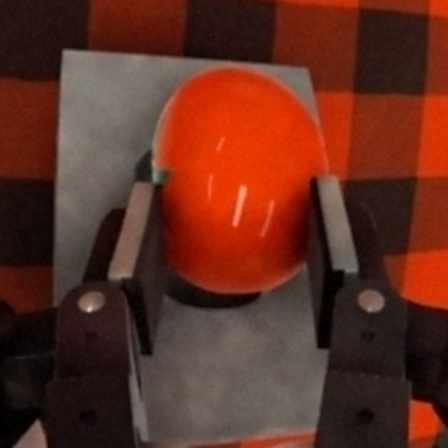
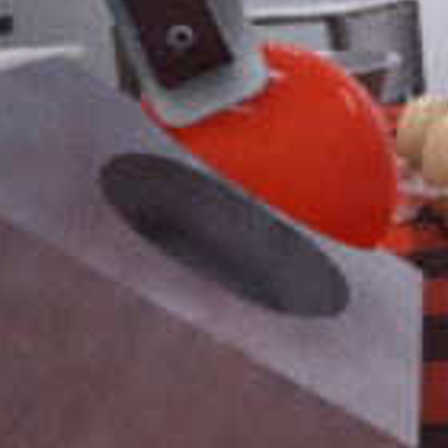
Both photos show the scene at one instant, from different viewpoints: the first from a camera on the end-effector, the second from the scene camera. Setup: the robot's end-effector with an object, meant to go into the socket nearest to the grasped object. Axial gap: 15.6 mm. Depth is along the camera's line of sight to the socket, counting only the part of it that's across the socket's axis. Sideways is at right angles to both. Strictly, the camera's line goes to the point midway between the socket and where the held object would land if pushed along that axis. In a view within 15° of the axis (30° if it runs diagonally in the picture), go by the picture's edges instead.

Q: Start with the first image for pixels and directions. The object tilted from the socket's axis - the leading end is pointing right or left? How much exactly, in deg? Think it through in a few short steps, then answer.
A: Leading end at (236, 182)
20 mm back along its center line: (249, 142)
If it were straight, that would be at (260, 145)
The difference has a component of 11.0 px left
At about 4.3 px/mm, that's 11.0 / 4.3 = 2.6 mm
Its rear end leans asin(2.6 / 20) = 7° that way, so its leading end points right
=> 7° right
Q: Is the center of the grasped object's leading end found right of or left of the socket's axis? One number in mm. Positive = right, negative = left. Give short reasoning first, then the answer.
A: Leading end at (236, 182), socket at (214, 202)
Gap along the axis ≈ 15.6 mm
Pushed straight in, it lands at (221, 207)
Its miss has a component of 8.2 px right
Scale that way ≈ 3.56 px/mm
Offset = 8.2 / 3.56 = 2.3 mm
=> 2.3
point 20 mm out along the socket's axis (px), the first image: (234, 170)
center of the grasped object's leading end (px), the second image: (261, 175)
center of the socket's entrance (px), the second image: (230, 233)
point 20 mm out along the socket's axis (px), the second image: (279, 160)
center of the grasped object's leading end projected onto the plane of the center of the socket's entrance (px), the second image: (223, 233)
